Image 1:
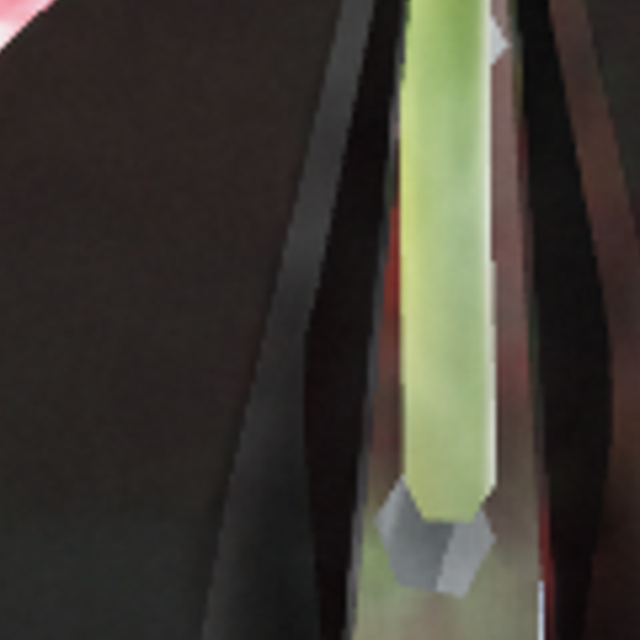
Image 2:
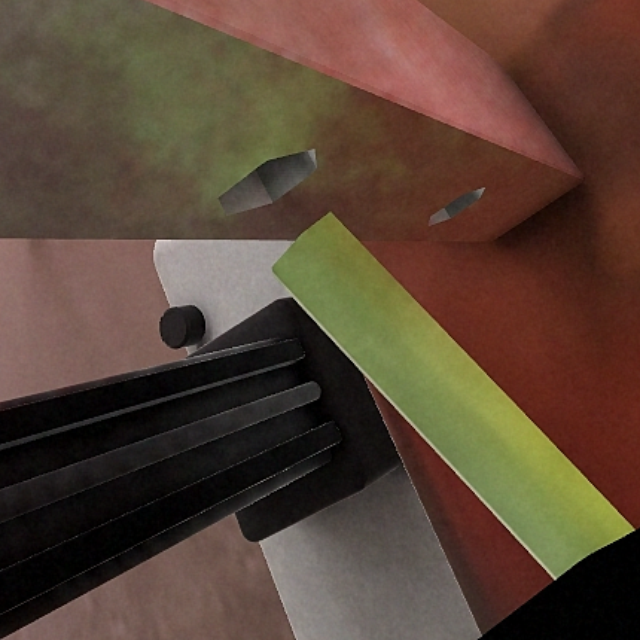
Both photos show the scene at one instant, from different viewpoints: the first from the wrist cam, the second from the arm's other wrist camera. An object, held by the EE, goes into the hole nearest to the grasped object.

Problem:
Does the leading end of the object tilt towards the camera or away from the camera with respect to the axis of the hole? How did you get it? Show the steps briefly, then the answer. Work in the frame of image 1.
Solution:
If it were straight, the object would be seen about 32° from end-on
It's seen about 42° from end-on
Its rear end leans 42 - 32 = 10° away from the camera, so its leading end points towards the camera
=> Towards
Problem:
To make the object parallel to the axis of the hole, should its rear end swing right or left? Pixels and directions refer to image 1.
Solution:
Right
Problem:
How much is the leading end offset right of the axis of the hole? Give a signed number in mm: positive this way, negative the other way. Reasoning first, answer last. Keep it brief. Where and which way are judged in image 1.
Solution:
Leading end at (449, 482), hole at (434, 529)
Gap along the axis ≈ 6.1 mm
Pushed straight in, it lands at (436, 526)
Its miss has a component of 1.3 px right
Scale that way ≈ 11.6 px/mm
Offset = 1.3 / 11.6 = 0.1 mm
=> 0.1
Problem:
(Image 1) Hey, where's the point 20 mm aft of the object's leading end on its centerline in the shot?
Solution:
(453, 280)
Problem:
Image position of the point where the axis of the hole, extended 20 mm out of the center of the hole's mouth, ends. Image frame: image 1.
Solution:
(477, 380)
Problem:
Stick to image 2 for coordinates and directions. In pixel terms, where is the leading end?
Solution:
(300, 243)
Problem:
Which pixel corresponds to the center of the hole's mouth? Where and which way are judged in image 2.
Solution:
(269, 183)
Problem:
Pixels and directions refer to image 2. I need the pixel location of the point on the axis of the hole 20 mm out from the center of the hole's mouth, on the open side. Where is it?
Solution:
(380, 393)
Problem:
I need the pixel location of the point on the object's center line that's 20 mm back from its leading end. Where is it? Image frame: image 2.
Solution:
(467, 429)
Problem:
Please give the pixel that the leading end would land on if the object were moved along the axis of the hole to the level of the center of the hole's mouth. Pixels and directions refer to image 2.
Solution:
(269, 184)
